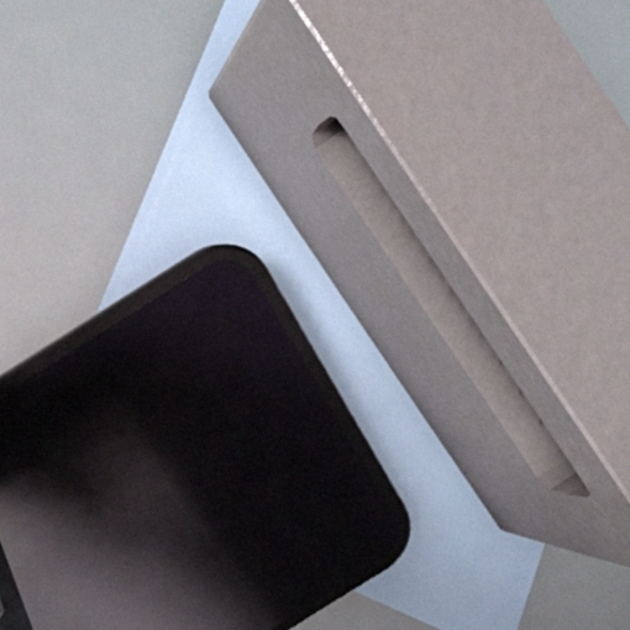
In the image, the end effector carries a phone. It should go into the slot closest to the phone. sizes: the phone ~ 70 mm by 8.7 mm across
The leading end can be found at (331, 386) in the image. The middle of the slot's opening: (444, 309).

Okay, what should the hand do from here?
Turn the phone 6° counterclockwise, as seen from its rear end. Shift the phone 18.3 mm towards the camera. Then push it straight in.
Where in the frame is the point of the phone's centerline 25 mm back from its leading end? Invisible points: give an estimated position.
(217, 457)
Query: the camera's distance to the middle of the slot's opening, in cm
14.4 cm
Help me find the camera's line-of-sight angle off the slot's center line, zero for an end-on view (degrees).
64
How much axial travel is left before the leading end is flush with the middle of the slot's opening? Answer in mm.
16.4 mm
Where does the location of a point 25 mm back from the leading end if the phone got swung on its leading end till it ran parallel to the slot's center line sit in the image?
(219, 460)
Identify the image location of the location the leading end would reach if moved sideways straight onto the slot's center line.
(359, 365)
